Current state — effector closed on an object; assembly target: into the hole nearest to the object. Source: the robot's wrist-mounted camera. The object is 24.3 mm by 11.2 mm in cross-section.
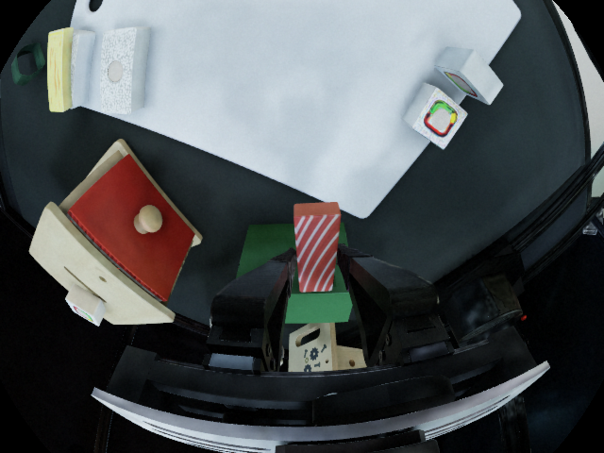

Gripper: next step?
Move the object 3 mm to the right and 13 mm away from the viewer. Then slide it straight in.
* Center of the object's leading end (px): x=315, y=285
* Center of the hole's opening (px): x=319, y=280
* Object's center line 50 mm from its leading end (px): x=316, y=241
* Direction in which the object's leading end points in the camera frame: [0.04, 0.72, 0.69]
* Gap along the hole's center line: 11 mm
